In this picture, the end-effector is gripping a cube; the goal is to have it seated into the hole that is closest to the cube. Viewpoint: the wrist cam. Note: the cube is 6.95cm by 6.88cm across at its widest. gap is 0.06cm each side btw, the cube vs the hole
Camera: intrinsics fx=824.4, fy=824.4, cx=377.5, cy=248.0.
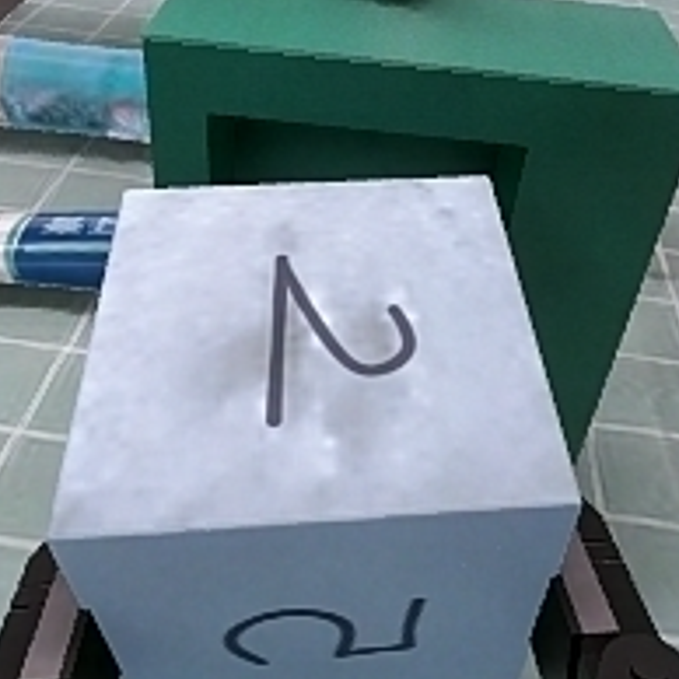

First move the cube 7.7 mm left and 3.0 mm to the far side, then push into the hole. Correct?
Not yet. That move goes the wrong way. Tilt the cube's tail end 8° left and 6° to the near side, pivoting on its leading end. Turn it 5° clockwise, as seen from its tail end. Move the cube 7.7 mm right and 3.0 mm to the far side. Then push it straight in.
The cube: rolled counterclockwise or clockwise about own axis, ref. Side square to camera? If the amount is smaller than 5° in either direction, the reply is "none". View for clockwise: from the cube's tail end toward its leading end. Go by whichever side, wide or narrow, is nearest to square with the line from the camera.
none
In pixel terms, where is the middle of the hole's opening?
(355, 256)
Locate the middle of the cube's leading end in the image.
(315, 304)
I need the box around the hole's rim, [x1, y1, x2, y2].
[206, 113, 528, 372]
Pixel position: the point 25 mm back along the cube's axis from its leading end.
(319, 397)
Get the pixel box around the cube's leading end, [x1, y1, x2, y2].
[122, 174, 489, 407]
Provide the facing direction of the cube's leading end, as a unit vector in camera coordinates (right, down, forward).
[-0.08, -0.68, 0.73]
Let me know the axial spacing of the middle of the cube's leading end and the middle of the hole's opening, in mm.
23.1
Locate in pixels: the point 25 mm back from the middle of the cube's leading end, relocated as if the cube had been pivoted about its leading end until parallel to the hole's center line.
(302, 387)
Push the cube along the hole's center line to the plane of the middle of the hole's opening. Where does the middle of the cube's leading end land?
(325, 242)
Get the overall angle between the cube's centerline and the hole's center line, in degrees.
10
